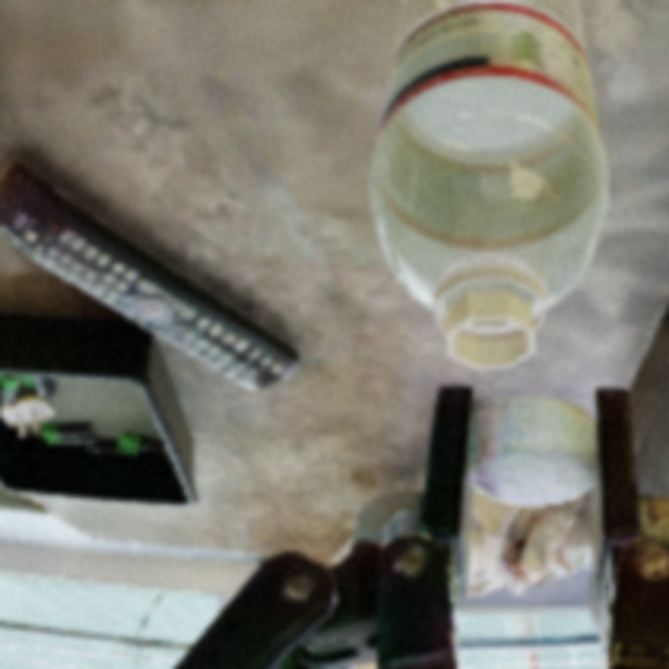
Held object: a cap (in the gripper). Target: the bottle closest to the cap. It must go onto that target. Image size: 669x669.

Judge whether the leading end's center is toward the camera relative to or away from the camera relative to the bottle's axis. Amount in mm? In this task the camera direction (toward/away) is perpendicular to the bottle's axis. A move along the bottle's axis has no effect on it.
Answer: Toward, 10 mm
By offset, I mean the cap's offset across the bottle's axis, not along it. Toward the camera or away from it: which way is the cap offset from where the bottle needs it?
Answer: Toward
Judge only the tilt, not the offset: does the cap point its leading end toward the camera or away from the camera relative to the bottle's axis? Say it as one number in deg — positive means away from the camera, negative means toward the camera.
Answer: -1.3
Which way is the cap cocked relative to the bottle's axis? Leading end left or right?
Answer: Right
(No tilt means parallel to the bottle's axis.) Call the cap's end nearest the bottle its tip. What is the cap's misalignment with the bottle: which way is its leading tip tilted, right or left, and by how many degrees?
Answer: Right, 3.5 degrees
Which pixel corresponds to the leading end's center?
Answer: (531,431)
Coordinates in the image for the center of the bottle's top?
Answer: (490,344)
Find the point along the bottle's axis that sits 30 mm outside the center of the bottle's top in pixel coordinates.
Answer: (493,459)
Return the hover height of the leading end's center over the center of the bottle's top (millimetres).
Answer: 29 mm
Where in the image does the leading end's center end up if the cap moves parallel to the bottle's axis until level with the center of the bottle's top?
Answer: (525,315)
